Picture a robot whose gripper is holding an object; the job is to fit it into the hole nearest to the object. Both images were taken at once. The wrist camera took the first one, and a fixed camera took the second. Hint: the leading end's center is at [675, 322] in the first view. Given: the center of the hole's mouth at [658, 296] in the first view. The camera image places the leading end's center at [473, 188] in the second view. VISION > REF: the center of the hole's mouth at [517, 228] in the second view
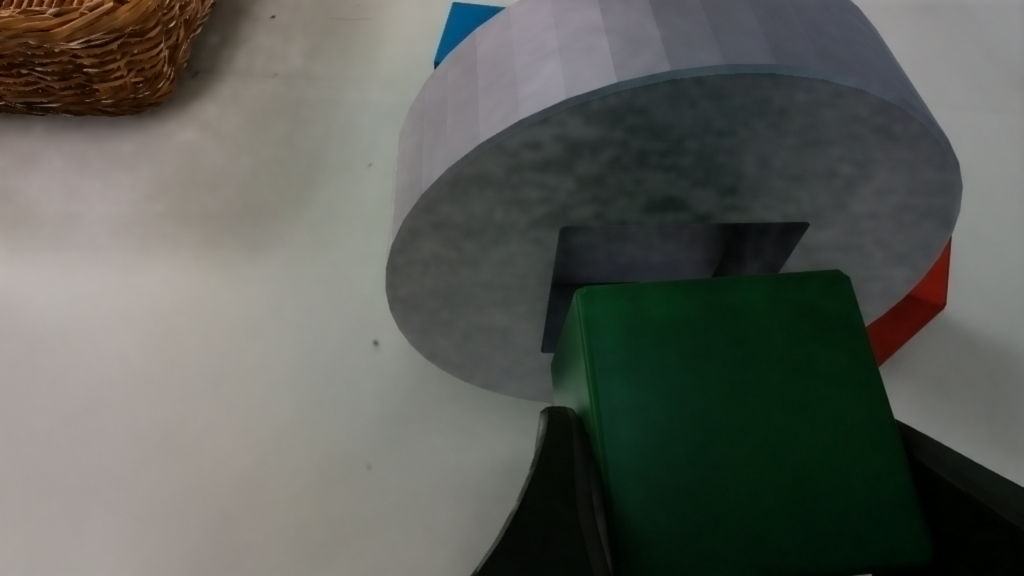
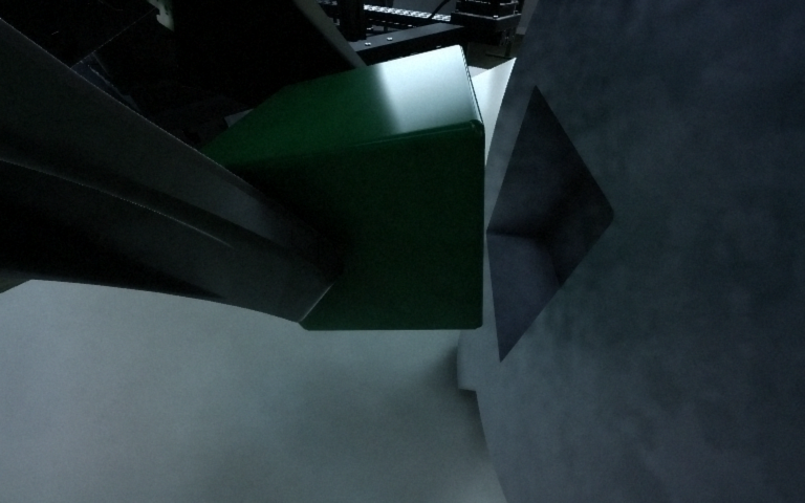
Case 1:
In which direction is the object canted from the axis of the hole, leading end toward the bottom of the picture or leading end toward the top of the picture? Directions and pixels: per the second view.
Up
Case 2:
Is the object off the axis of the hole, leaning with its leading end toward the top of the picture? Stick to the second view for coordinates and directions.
Yes
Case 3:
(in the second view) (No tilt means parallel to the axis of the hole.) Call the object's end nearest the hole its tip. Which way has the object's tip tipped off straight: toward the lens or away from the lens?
Toward the lens, by 6°.
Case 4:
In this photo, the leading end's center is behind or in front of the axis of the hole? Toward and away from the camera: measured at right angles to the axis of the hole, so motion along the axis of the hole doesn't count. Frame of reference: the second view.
In front
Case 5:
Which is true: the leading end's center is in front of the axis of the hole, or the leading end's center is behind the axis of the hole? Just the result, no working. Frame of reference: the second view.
In front
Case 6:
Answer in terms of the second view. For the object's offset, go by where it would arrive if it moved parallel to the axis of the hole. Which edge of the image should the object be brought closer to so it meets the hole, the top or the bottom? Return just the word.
bottom
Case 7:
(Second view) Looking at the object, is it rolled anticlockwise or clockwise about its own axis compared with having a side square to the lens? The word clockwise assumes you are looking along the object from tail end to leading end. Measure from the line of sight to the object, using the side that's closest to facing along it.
Clockwise
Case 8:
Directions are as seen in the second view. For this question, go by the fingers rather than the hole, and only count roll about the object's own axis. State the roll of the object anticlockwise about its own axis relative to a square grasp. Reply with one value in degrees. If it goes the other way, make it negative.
1
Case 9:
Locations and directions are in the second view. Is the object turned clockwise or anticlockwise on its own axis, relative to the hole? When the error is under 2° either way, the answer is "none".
none
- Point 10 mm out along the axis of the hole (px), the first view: [666, 332]
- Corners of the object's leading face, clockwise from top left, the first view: [575, 284], [849, 265], [744, 348], [549, 362]
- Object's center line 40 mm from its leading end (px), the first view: [714, 522]
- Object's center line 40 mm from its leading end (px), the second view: [323, 206]
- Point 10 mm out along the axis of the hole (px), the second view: [478, 224]
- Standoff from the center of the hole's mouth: 13 mm
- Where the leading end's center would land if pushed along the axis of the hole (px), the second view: [530, 193]
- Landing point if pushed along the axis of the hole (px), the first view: [663, 270]
